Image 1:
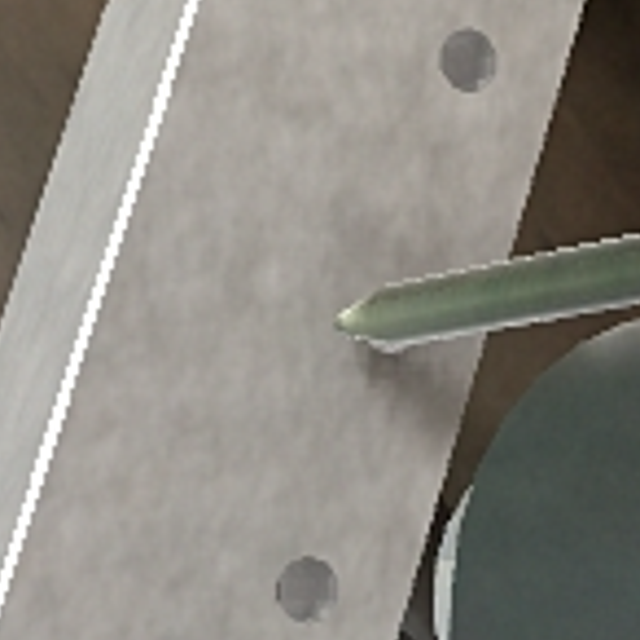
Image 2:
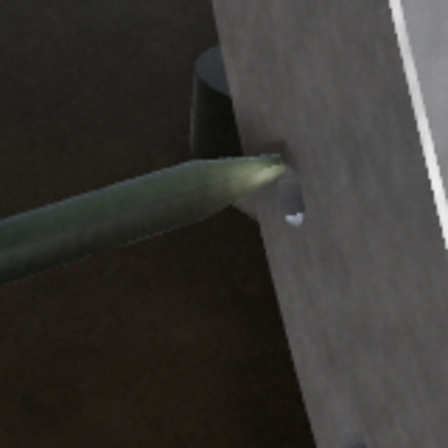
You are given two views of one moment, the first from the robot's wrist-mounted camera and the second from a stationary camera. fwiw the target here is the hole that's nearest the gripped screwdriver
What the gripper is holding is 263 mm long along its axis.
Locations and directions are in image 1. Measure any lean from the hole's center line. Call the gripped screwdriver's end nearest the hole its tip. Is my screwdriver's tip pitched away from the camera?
No.
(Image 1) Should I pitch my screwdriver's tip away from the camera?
Yes.
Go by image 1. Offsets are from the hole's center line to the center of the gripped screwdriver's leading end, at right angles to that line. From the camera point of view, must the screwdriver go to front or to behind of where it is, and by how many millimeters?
To behind, 6.3 mm
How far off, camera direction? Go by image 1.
6.3 mm too close to the camera.
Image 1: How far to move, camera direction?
6.3 mm away from the camera.
